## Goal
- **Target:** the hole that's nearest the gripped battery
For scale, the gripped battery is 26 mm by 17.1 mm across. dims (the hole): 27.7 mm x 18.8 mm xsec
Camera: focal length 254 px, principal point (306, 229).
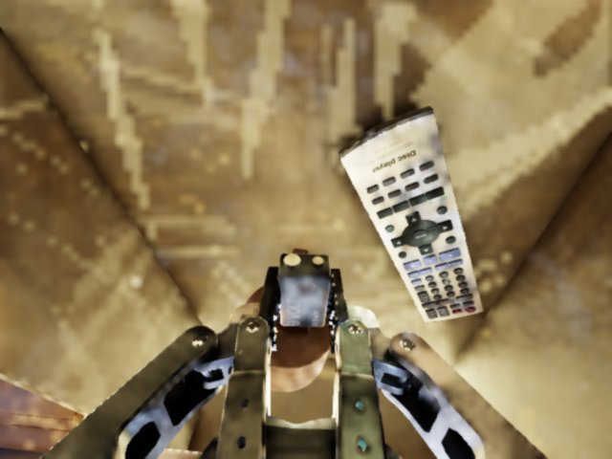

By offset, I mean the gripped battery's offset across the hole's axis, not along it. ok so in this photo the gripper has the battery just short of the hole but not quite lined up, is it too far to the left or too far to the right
too far to the right
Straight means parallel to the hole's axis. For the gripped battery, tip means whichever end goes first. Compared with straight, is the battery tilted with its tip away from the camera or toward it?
It's tilted with its tip toward the camera.
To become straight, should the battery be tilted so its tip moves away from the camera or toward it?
It should be tilted so its tip moves away from the camera.
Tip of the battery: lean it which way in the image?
Left
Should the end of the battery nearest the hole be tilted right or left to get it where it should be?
left
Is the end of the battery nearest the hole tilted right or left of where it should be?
right
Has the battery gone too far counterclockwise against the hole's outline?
Yes
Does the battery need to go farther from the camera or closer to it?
Farther from the camera, by 1.8 mm.
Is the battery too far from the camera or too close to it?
Too close to the camera, by 1.8 mm.
